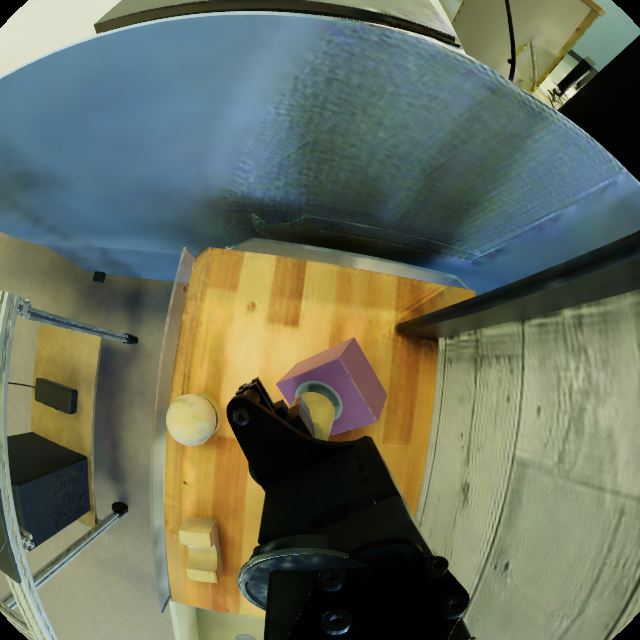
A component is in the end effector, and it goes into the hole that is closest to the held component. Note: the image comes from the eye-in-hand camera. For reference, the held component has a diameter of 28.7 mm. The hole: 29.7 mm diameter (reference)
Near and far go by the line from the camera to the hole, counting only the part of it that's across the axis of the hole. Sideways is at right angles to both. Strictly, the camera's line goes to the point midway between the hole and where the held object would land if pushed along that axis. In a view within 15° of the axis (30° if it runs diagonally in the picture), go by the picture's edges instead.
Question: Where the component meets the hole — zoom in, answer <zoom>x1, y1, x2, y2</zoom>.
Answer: <zoom>260, 360, 360, 460</zoom>
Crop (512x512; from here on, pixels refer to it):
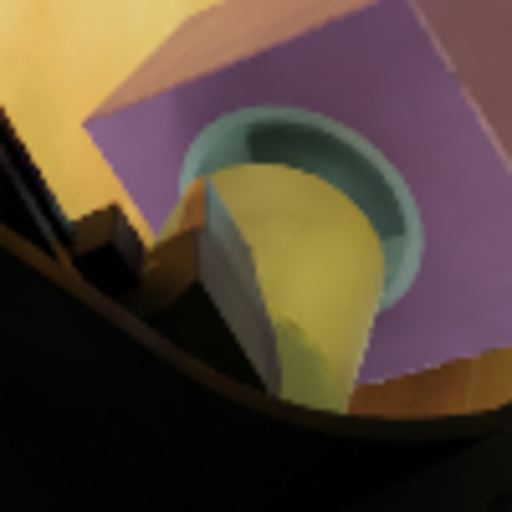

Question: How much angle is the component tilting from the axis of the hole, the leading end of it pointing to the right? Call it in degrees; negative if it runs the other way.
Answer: -7

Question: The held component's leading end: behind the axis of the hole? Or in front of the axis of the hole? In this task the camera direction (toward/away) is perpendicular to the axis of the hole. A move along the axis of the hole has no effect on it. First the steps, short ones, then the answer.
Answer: Leading end at (273,261), hole at (298,218)
Gap along the axis ≈ 7.1 mm
Pushed straight in, it lands at (294,231)
Its miss has a component of 13.4 px away from the viewer
Scale that way ≈ 5.75 px/mm
Offset = 13.4 / 5.75 = 2.3 mm
So: Behind

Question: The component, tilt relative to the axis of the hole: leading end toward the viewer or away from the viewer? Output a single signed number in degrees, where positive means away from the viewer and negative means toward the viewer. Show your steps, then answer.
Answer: If it were straight, the component would be seen about 43° from end-on
It's seen about 35° from end-on
Its back end leans 43 - 35 = 8° toward the viewer, so its leading end points away from the viewer
So: 8

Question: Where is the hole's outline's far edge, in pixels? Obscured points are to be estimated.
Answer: (251,285)

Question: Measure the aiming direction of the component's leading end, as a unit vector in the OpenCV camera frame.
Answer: [0.20, -0.25, 0.95]

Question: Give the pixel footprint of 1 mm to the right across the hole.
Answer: 7.7
